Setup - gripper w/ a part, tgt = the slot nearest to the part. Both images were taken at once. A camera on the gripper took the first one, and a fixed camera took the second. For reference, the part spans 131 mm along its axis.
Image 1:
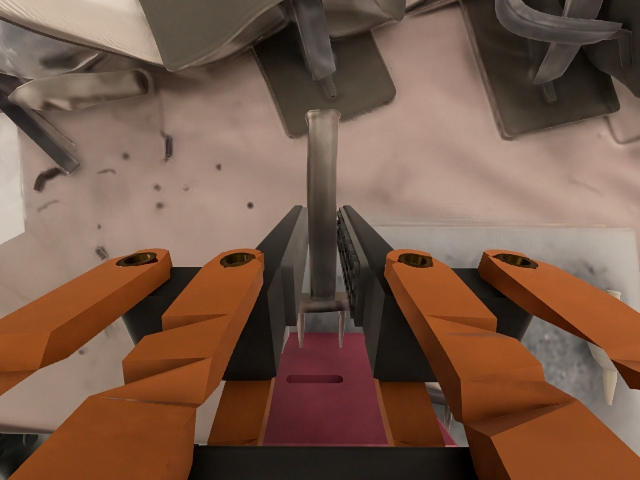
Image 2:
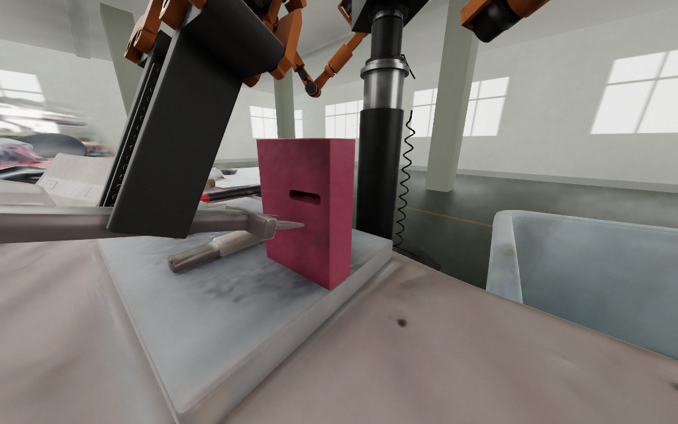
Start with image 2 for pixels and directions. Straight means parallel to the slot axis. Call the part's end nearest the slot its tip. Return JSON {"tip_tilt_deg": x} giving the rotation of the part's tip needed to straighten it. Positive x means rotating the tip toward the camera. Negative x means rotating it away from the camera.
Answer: {"tip_tilt_deg": 6}
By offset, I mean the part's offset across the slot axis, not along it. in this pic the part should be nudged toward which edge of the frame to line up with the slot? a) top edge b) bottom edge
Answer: a
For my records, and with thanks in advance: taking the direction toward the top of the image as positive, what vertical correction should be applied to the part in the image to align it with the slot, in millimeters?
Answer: +13.2 mm
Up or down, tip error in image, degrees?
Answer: Down 14°
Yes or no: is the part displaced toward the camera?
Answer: No
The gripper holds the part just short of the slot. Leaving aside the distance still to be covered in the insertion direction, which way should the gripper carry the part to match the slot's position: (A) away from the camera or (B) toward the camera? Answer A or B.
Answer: B
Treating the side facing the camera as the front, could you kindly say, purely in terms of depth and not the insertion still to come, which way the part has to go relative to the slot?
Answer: Toward the front
